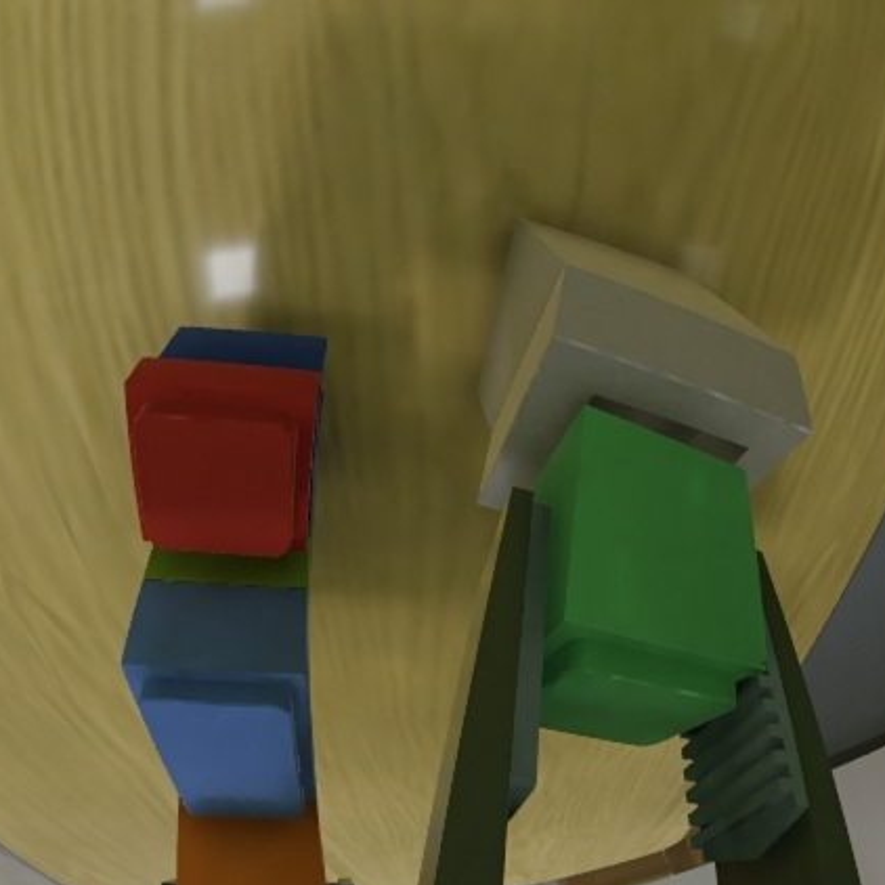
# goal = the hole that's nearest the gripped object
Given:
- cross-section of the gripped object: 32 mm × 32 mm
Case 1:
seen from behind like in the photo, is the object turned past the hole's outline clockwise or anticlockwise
clockwise
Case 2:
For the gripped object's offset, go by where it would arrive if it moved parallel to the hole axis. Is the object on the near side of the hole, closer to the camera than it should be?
Yes
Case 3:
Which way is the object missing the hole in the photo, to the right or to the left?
It's missing it to the left.
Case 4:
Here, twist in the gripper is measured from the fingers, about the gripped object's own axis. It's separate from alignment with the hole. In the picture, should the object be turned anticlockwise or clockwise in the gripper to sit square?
anticlockwise
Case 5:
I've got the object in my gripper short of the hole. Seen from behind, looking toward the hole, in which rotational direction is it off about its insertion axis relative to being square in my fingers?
Clockwise
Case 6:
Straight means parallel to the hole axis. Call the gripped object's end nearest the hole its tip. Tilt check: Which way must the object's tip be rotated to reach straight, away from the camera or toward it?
The tip must be rotated 4° toward the camera.
